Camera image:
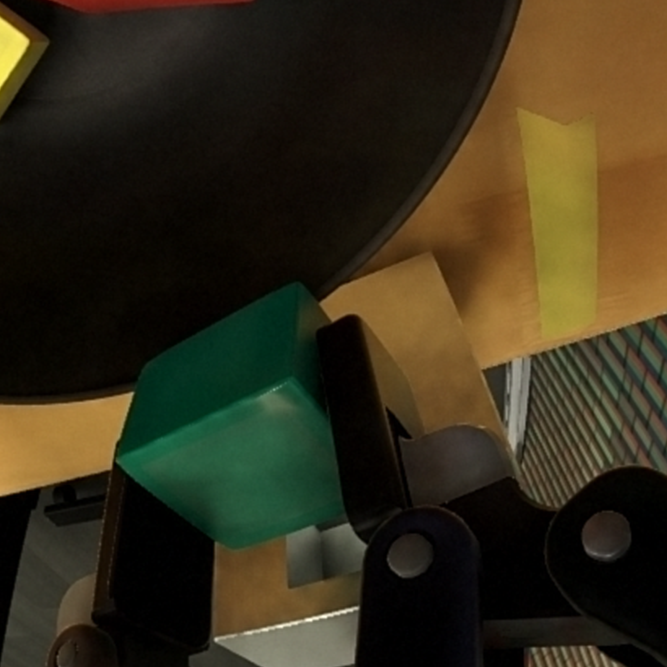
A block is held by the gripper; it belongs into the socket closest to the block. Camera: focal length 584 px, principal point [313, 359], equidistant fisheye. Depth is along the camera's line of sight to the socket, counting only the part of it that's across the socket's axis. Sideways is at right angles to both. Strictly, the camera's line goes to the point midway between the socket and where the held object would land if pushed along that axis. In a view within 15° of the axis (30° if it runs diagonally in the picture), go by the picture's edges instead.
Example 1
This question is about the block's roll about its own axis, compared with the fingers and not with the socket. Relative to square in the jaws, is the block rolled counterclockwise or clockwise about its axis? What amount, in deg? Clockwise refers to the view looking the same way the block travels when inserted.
clockwise, 1°

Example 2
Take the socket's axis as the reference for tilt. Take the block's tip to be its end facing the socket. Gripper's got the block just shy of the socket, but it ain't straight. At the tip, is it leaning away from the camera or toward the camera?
Toward

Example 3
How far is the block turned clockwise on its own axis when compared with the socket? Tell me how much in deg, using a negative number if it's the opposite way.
0

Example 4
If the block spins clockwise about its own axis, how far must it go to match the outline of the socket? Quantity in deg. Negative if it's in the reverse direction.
0

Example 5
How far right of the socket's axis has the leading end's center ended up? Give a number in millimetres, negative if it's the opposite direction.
-3.4

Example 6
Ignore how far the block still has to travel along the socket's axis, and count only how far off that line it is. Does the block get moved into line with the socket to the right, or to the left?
right

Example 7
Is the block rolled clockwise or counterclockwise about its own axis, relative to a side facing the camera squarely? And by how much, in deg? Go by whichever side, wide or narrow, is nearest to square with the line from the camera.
clockwise, 30°

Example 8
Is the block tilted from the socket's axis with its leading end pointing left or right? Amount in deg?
right, 4°

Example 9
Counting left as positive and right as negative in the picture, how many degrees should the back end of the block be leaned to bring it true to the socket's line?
-4°

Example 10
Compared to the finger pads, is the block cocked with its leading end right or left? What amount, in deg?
left, 1°
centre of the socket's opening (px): [363, 515]
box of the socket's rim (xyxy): [282, 442, 459, 589]
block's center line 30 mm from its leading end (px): [220, 379]
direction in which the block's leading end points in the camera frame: [0.50, 0.66, 0.56]
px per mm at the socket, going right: 4.7
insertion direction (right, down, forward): [0.41, 0.65, 0.64]
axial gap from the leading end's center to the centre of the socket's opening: 17.1 mm
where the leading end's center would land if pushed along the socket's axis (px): [346, 519]
